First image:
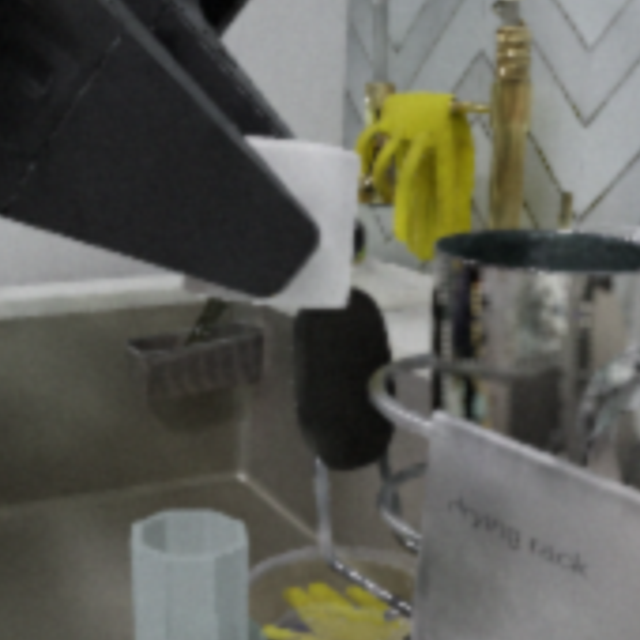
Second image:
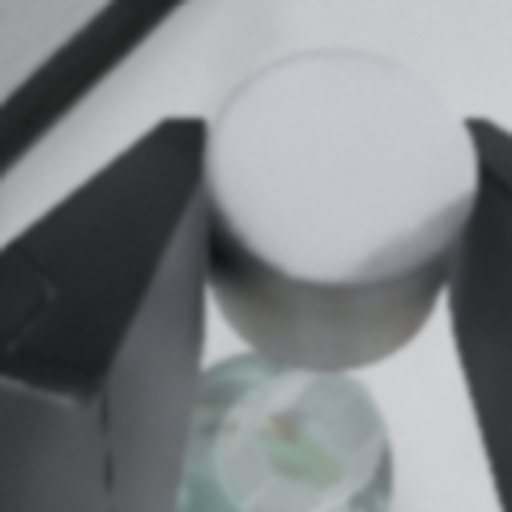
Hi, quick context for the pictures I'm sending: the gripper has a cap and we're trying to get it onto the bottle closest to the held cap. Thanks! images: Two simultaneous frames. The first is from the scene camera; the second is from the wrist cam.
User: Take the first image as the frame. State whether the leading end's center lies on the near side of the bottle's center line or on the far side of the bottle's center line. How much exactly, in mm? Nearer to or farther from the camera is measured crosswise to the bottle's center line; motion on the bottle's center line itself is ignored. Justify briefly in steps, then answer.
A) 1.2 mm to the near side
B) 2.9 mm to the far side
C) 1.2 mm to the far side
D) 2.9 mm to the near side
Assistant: The first image: leading end at (264, 297), bottle at (189, 533)
The second image: leading end at (325, 261), bottle at (318, 431)
Let g be the gap along the axis, d the offset away from the first image's camera, and s the offset to the right in the first image
s ≈ 10.4 mm
In the first image it looks 32.2 mm out along the axis: 0.9 g + 0.43 d - 0.02 s = 32.2
In the second image it looks 12.7 mm out along the axis: 0.31 g - 0.85 d + 0.43 s = 12.7
Solving: g = 34.6 mm, d = 2.9 mm
So: B
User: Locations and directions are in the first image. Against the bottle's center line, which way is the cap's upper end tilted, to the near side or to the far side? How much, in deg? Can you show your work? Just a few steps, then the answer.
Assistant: If it were straight, the cap would be seen about 78° from end-on
It's seen about 86° from end-on
Its upper end leans 86 - 78 = 8° to the far side, so its leading end points to the near side
So: 8° to the far side
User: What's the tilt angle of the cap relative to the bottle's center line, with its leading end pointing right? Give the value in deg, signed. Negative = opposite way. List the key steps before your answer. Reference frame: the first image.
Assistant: Leading end at (264, 297)
20 mm back along its center line: (279, 153)
If it were straight, that would be at (268, 153)
The difference has a component of 11.4 px right
At about 7.35 px/mm, that's 11.4 / 7.35 = 1.6 mm
Its upper end leans asin(1.6 / 20) = 5° that way, so its leading end points left
So: -5
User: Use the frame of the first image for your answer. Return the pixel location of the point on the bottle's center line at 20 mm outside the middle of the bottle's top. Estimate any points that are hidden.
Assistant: (187, 403)
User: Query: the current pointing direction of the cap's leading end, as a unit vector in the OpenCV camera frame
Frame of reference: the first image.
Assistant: [-0.11, 0.98, 0.14]
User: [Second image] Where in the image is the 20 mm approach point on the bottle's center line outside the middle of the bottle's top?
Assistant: (358, 388)
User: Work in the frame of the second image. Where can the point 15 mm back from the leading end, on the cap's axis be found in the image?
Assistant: (336, 191)
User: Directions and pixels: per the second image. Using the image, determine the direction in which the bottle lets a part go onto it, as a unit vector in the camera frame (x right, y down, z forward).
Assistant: [-0.12, 0.52, 0.85]
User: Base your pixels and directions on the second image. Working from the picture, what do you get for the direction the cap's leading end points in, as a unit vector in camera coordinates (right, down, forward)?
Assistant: [0.03, 0.54, 0.84]
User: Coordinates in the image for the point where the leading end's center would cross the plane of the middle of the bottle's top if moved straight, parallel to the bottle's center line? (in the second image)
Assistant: (265, 363)
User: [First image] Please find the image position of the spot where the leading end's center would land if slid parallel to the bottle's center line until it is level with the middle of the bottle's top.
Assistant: (259, 525)
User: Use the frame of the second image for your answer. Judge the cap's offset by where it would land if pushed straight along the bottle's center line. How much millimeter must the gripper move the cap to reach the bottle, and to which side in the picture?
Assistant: 6.4 mm to the right
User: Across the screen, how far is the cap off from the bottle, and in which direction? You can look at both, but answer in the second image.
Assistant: 6.4 mm to the left
